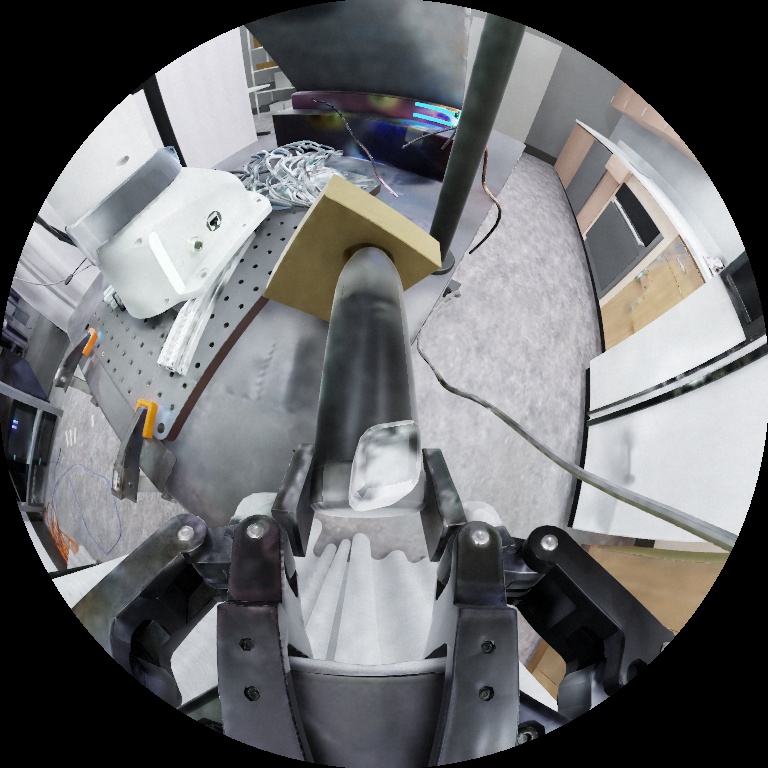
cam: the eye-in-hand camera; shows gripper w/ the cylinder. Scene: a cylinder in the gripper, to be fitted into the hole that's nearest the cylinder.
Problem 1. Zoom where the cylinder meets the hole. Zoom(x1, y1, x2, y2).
zoom(200, 200, 500, 500)
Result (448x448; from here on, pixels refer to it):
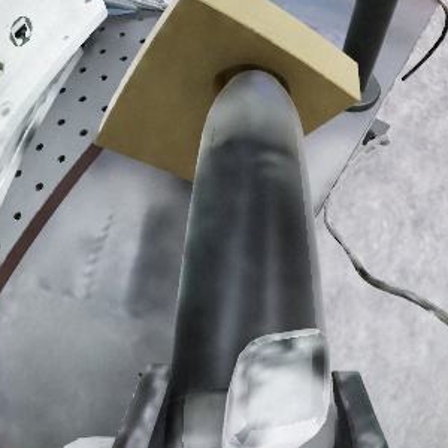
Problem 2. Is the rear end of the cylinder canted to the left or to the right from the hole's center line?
right
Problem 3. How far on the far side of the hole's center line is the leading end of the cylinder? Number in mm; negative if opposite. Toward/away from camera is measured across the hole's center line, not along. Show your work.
Leading end at (253,92), hole at (249,94)
Gap along the axis ≈ 3.1 mm
Pushed straight in, it lands at (254,88)
Its miss has a component of 6.5 px nearer to the camera
Scale that way ≈ 1.5 px/mm
Offset = 6.5 / 1.5 = 4.3 mm
Answer: -4.3
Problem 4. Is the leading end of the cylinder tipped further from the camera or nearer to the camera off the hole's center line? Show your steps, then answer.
If it were straight, the cylinder would be seen about 45° from end-on
It's seen about 30° from end-on
Its rear end leans 45 - 30 = 15° nearer to the camera, so its leading end points further from the camera
Answer: further
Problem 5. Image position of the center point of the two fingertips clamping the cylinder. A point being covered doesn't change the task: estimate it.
(250,396)
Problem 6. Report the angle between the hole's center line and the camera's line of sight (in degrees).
45
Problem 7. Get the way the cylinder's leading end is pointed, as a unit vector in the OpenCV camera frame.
[-0.03, -0.83, 0.55]
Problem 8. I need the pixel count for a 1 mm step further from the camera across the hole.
1.5
